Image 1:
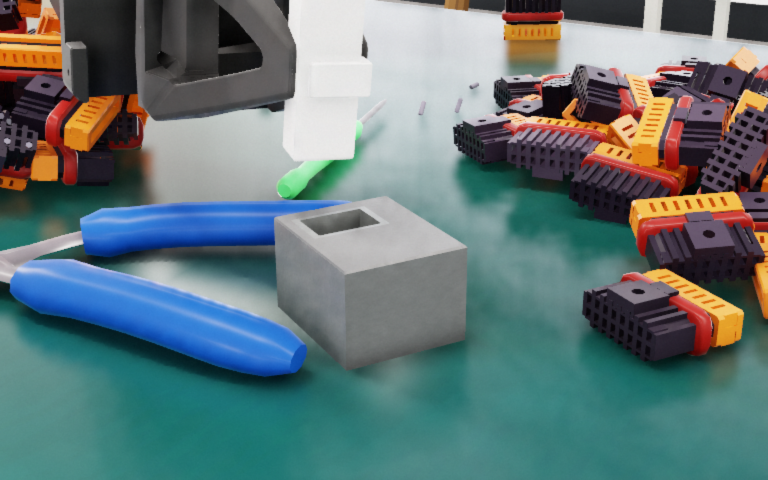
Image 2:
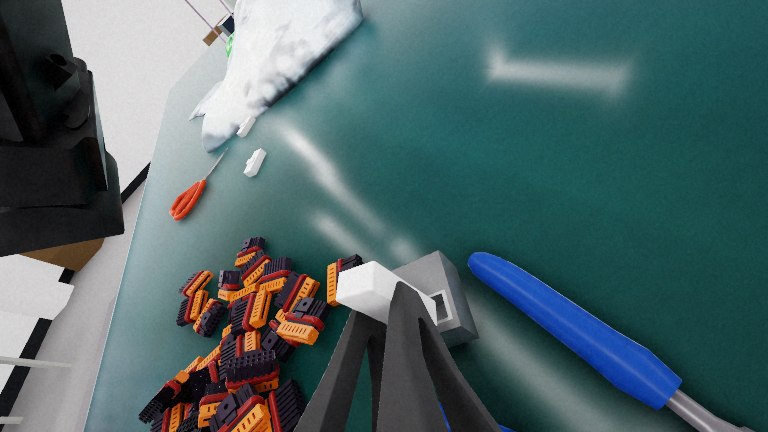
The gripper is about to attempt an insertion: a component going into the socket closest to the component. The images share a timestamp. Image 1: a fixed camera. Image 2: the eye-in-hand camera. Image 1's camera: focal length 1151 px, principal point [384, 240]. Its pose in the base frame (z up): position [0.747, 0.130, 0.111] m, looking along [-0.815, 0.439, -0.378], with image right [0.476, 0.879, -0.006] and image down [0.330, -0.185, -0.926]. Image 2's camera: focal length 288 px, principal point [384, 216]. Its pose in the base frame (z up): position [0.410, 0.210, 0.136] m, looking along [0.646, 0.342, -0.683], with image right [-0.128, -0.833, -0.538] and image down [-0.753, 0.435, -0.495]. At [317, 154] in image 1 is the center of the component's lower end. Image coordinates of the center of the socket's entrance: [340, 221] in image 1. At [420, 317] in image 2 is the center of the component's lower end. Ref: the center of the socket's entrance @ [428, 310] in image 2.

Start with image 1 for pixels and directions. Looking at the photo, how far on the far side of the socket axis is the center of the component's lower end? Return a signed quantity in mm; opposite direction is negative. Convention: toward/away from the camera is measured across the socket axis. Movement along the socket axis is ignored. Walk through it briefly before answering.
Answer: Image 1: leading end at [317, 154], socket at [340, 221]
Image 2: leading end at [420, 317], socket at [428, 310]
Let g be the gap along the axis, d the offset away from image 1's camera, and s the offset to the right in image 1
s ≈ -5.9 mm
In image 1 it looks 19.5 mm out along the axis: 0.93 g + 0.36 d = 19.5
In image 2 it looks 4.7 mm across the axis (down is positive): 0.93 d + 0.36 s = 4.7
Solving: g = 18.1 mm, d = 7.3 mm
So: 7.3
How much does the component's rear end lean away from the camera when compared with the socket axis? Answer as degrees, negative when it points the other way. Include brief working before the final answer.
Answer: If it were straight, the component would be seen about 72° from end-on
It's seen about 71° from end-on
Its rear end leans 72 - 71 = 1° nearer to the camera, so its leading end points further from the camera
So: -1
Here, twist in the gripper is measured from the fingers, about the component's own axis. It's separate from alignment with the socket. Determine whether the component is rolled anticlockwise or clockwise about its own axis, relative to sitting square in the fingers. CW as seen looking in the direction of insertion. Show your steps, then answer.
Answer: Across its leading end, its midline runs from [287, 155] to [347, 153]
Square in the fingers, that would run from [289, 156] to [346, 151]
So it's rolled about 8° clockwise
So: clockwise
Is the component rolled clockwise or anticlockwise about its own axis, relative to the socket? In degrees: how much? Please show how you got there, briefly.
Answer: Across its leading end, its midline runs from [287, 155] to [347, 153]
Matched to the socket, that would run from [289, 157] to [345, 151]
So it's rolled about 9° clockwise
So: 9 deg clockwise
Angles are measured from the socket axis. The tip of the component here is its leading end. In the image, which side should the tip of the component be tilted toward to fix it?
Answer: Right
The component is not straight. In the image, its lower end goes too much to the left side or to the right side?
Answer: left
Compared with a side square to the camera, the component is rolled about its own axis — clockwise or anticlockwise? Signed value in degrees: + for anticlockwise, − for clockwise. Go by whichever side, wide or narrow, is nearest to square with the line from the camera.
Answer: 18
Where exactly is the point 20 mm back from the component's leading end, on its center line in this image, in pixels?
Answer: [321, 86]
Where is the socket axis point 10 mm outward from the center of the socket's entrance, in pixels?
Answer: [339, 189]
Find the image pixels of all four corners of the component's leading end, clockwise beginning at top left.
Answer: [282, 148], [341, 146], [354, 159], [293, 162]
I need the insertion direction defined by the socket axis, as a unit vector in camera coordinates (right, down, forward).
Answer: [0.01, 0.93, 0.38]
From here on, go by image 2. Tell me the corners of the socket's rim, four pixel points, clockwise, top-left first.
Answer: [410, 304], [441, 293], [448, 317], [415, 328]
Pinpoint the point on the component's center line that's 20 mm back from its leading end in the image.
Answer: [396, 304]
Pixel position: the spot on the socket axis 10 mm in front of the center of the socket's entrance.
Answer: [420, 305]
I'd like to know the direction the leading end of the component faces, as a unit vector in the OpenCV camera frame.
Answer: [0.60, 0.51, 0.62]
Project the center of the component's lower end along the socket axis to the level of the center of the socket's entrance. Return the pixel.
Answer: [436, 326]
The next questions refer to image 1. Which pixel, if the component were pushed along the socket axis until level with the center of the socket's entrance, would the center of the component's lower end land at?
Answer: [319, 213]
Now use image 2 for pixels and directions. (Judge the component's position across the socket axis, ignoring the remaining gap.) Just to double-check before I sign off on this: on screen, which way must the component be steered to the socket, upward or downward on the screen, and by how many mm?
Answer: Upward, 4.9 mm
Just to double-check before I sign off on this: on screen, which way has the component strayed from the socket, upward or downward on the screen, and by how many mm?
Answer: Downward, 4.9 mm
